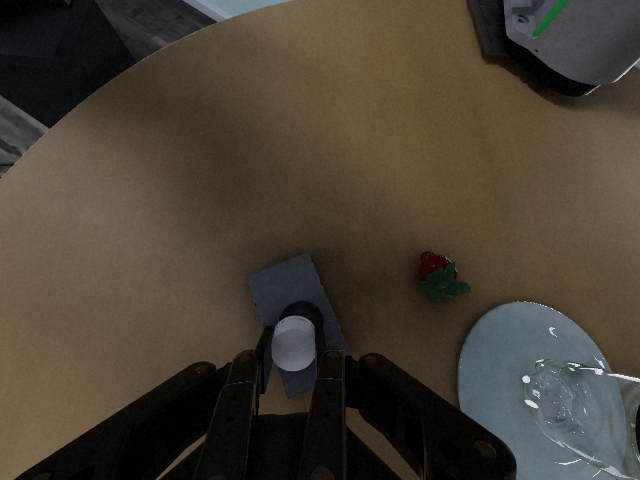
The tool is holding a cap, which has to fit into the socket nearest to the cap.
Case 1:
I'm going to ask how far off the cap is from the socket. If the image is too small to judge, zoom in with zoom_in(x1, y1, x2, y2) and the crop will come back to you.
zoom_in(230, 270, 370, 410)
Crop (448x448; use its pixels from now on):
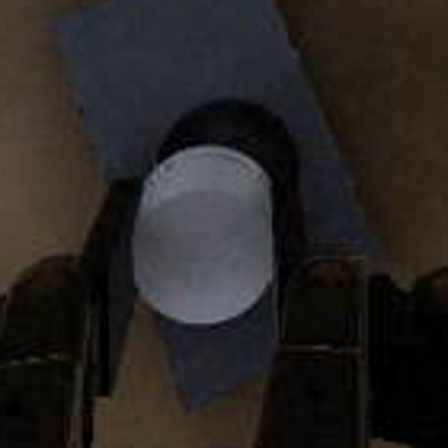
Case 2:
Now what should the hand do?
Swing the cap's rear end 3° right and 21° up in the image, pivoting on its leading end. Shift the cap 4.8 mm right and 6.1 mm up in the image. Then slide it straight in.
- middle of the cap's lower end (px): (208, 211)
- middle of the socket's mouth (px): (229, 179)
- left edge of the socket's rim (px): (151, 180)
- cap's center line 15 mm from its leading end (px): (203, 252)
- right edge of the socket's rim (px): (306, 177)
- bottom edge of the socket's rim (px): (227, 263)
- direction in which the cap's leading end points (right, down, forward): [-0.05, -0.11, 0.99]
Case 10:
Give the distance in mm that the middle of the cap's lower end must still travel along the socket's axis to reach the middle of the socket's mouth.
Hard to tell from nearly end-on: about 0 to 14 mm. A look from the side would settle it.
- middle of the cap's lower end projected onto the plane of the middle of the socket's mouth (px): (208, 207)
